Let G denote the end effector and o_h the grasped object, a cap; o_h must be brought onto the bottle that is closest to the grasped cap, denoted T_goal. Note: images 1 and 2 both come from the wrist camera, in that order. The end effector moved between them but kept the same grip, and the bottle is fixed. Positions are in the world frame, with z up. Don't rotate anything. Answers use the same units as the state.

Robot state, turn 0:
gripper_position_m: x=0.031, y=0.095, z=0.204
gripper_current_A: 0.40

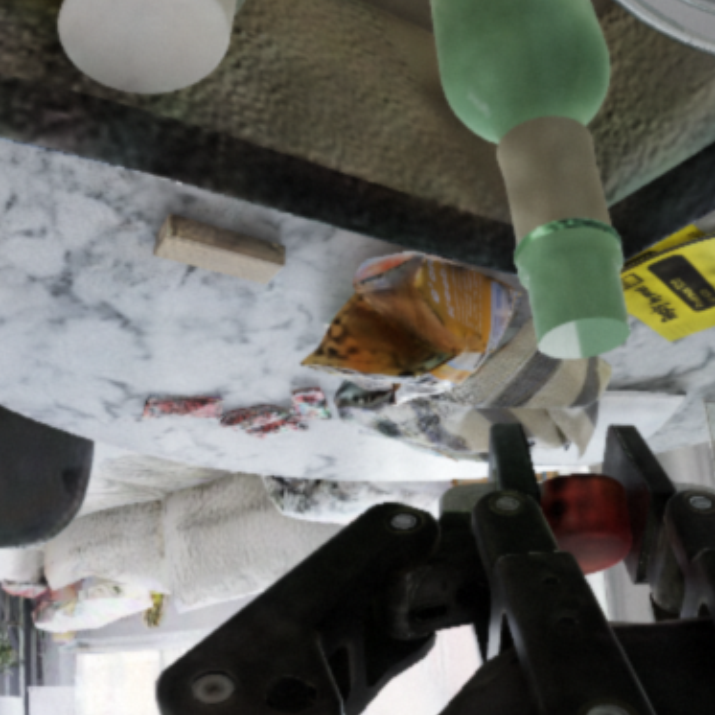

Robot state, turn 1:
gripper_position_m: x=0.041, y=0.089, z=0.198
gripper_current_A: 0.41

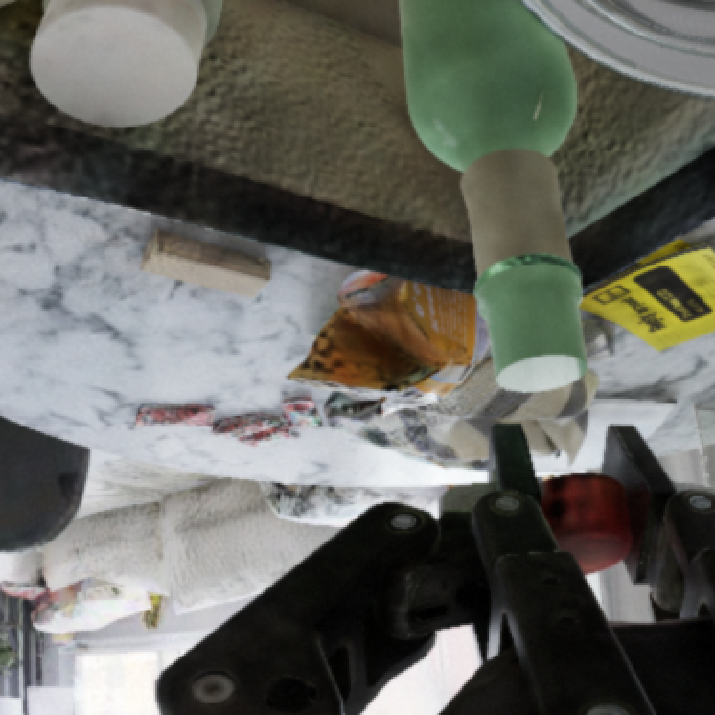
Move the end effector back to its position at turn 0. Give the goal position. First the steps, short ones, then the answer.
Now at x=0.041, y=0.089, z=0.198
Move by x=-0.010, y=0.006, z=0.006
x: 0.041 - 0.010 = 0.031
y: 0.089 + 0.006 = 0.095
z: 0.198 + 0.006 = 0.204
So: x=0.031, y=0.095, z=0.204
